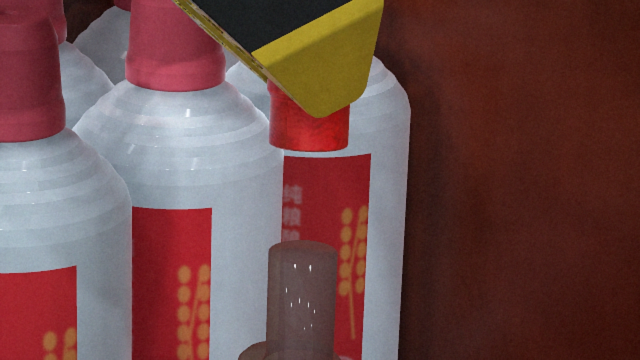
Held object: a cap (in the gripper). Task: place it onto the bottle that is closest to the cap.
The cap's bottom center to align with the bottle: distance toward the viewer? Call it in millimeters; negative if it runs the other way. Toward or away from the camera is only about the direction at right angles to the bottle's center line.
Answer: 0.3

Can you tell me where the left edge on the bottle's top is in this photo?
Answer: (268, 251)

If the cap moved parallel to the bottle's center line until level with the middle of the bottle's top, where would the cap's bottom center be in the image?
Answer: (304, 251)

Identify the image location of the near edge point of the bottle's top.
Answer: (302, 265)

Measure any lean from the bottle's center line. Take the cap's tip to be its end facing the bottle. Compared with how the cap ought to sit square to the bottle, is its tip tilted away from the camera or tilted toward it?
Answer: Toward it

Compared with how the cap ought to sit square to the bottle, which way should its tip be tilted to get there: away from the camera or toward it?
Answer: Away from the camera

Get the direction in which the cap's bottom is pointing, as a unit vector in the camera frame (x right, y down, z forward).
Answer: [-0.04, 0.98, 0.19]

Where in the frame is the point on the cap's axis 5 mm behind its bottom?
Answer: (309, 126)

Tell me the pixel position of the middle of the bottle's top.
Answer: (303, 252)

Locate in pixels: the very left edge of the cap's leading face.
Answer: (268, 144)

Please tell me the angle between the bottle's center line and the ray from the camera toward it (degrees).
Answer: 68.9

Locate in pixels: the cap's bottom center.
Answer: (308, 145)

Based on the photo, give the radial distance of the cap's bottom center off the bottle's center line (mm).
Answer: 0.5
